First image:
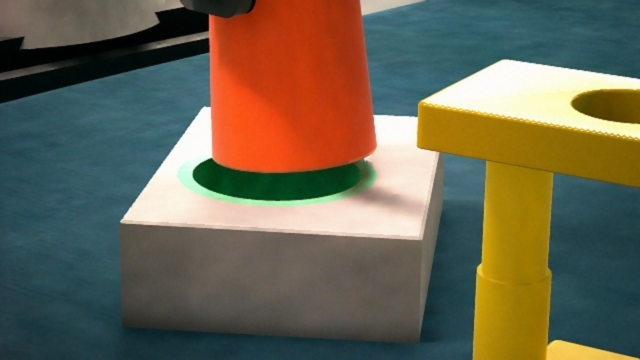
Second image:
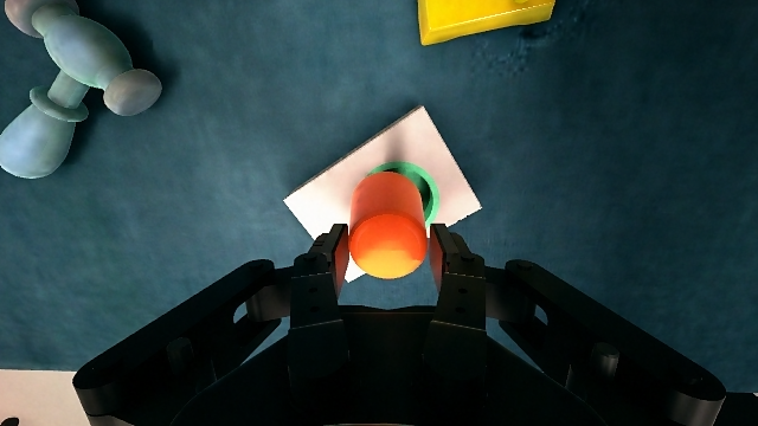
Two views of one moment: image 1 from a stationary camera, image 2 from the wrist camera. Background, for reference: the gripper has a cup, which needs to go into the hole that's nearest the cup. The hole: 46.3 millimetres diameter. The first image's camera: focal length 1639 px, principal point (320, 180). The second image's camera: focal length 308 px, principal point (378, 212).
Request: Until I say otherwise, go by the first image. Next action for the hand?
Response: Swing the cup's tail end 4 degrees to the right and 3 degrees toward the viewer, pivoting on its leading end. Shift the cup 5 mm to the left and 6 mm toward the viewer. Then slide it straight in.
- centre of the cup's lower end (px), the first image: (294, 151)
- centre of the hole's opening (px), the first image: (277, 173)
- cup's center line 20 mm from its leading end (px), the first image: (289, 80)
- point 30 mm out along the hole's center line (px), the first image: (277, 66)
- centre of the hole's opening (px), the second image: (397, 202)
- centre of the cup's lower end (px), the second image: (386, 205)
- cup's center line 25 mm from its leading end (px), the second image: (385, 222)
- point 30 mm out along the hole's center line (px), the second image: (398, 219)
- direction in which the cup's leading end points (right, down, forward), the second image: [0.03, -0.43, 0.90]
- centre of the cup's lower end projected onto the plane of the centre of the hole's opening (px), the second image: (386, 202)
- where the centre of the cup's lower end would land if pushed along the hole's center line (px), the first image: (294, 167)
